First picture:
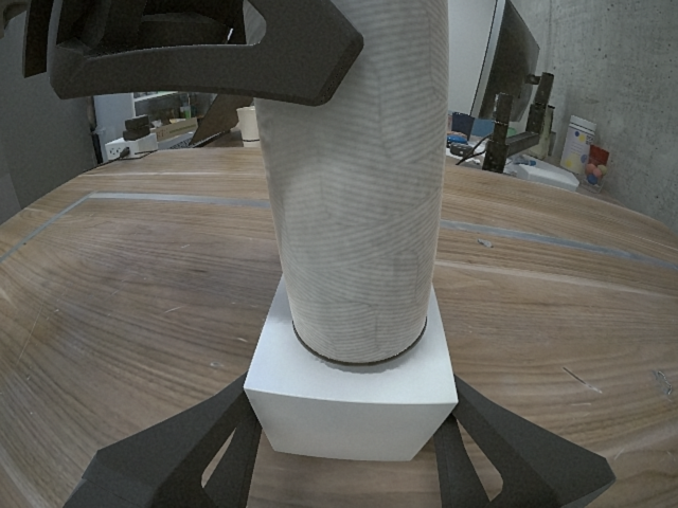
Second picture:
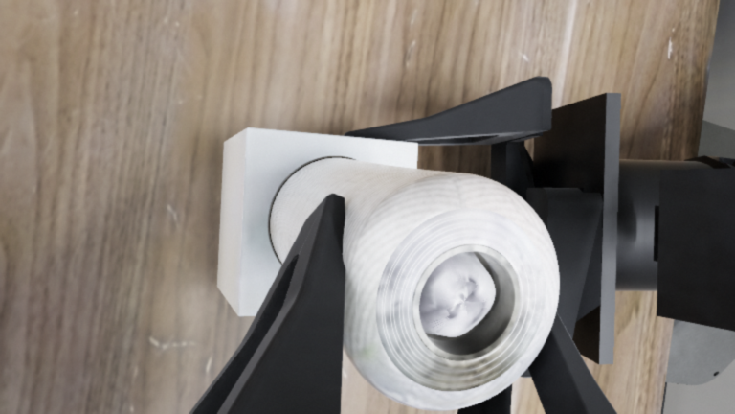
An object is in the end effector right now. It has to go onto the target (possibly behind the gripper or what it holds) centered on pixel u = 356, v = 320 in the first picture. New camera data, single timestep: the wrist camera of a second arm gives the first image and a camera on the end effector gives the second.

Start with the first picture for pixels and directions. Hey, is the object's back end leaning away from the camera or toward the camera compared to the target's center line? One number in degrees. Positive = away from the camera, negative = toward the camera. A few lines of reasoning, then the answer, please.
If it were straight, the object would be seen about 44° from end-on
It's seen about 47° from end-on
Its back end leans 47 - 44 = 3° away from the camera, so its leading end points toward the camera
=> 3
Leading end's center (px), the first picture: [359, 313]
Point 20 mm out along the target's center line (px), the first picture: [360, 277]
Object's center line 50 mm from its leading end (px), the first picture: [355, 173]
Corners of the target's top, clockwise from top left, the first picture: [286, 260], [430, 271], [459, 403], [241, 388]
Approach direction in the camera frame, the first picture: [-0.03, 0.82, 0.57]
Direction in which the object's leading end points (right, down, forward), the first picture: [0.06, 0.85, 0.52]
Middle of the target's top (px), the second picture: [333, 225]
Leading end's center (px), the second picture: [334, 222]
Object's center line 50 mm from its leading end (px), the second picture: [378, 249]
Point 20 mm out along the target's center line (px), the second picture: [350, 228]
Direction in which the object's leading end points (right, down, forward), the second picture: [-0.30, -0.12, 0.95]
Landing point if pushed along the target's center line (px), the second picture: [331, 222]
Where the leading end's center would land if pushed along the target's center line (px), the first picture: [358, 319]
